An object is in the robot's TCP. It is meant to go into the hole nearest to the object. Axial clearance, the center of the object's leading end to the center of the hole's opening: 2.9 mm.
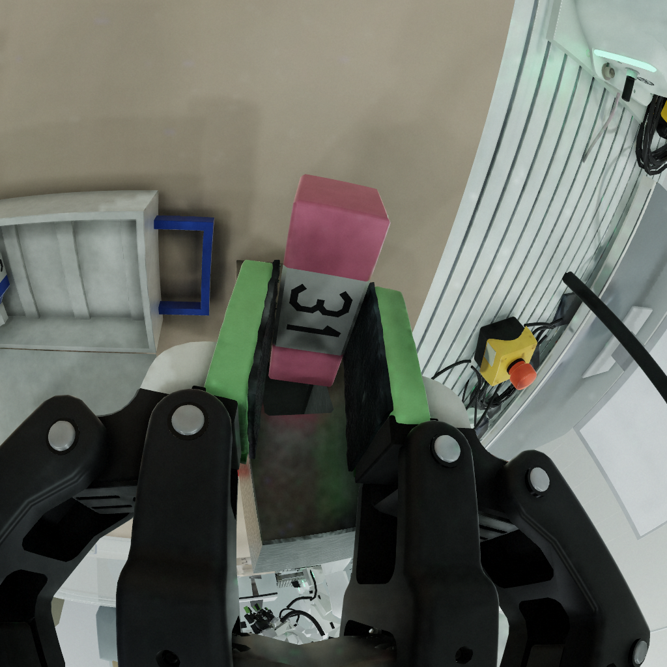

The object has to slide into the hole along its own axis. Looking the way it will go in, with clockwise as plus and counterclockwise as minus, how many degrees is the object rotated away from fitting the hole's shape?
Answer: +13°

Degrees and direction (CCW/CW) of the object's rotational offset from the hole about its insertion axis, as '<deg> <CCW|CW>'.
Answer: 13 CW

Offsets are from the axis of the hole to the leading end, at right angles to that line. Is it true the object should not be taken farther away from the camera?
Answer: Yes

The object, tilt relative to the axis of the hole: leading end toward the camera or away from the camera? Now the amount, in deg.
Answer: 5 degrees away

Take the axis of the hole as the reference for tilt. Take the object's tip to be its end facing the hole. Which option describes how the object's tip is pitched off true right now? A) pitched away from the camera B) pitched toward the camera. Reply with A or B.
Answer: A

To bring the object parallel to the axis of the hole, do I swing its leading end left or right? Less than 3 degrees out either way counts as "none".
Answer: none

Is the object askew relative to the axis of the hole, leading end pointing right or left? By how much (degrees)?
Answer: 1 degree right

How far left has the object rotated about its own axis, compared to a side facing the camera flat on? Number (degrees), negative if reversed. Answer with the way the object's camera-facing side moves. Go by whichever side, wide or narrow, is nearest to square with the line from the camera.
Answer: -7
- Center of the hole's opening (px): (294, 386)
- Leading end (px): (301, 360)
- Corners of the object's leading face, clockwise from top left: (275, 334), (331, 342), (332, 389), (267, 380)
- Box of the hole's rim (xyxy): [258, 362, 334, 415]
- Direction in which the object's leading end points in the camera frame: [-0.22, 0.70, 0.68]
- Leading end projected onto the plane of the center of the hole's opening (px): (300, 366)
